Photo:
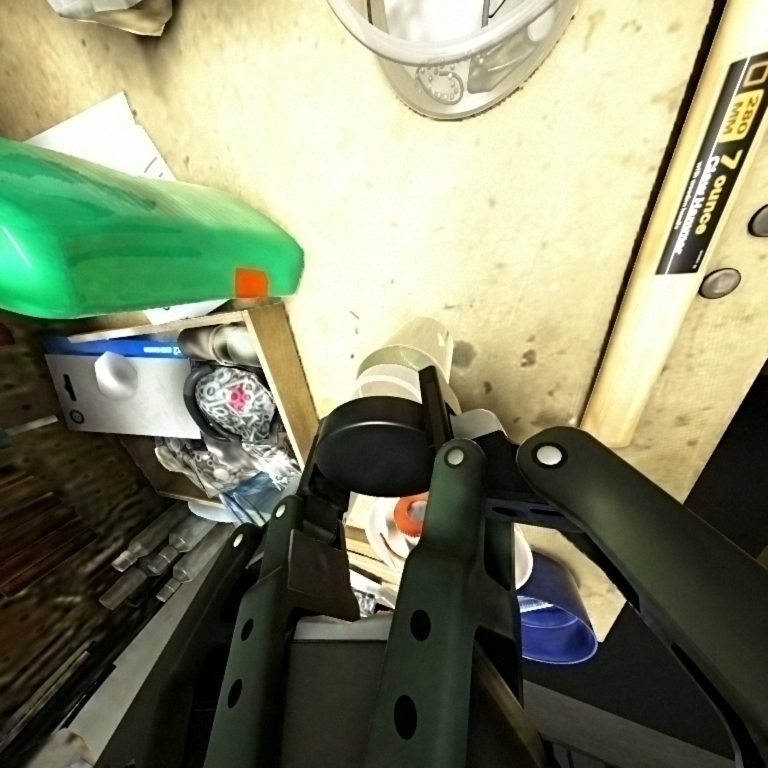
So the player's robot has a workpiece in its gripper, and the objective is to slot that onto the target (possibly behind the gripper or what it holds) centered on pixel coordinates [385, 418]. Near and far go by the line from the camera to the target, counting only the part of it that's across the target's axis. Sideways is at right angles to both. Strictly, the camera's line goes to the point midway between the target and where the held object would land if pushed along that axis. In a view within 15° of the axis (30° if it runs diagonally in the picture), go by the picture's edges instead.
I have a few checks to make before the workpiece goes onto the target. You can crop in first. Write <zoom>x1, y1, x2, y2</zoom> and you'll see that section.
<zoom>270, 310, 510, 550</zoom>
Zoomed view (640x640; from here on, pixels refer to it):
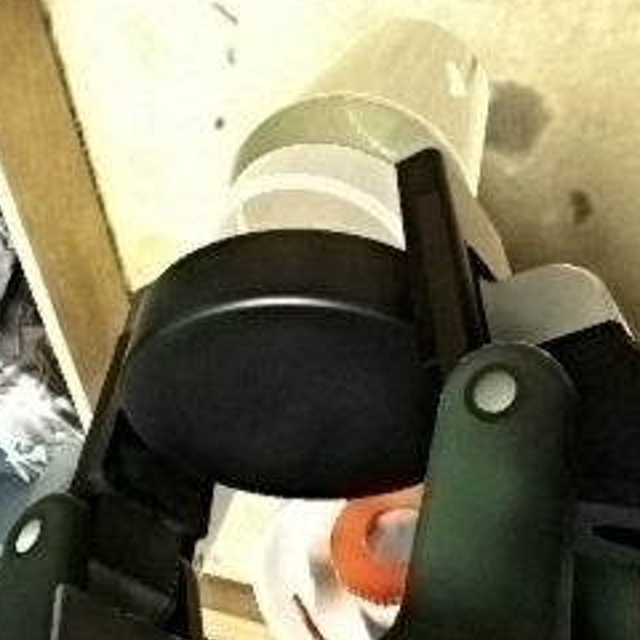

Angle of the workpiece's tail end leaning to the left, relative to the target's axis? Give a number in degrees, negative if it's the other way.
-17

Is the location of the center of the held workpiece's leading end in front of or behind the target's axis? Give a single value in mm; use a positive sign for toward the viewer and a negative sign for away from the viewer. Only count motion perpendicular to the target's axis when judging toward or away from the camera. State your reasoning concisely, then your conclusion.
Leading end at (307, 349), target at (308, 290)
Gap along the axis ≈ 9.3 mm
Pushed straight on, it lands at (323, 312)
Its miss has a component of 13.5 px away from the viewer
Scale that way ≈ 4.98 px/mm
Offset = 13.5 / 4.98 = 2.7 mm
=> -2.7

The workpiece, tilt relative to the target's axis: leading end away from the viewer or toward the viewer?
toward

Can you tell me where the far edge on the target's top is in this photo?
(269, 374)

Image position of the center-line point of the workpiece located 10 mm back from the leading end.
(303, 410)

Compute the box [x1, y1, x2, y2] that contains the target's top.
[191, 172, 439, 391]

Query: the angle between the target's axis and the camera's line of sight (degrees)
38°

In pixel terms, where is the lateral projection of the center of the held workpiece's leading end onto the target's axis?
(290, 325)
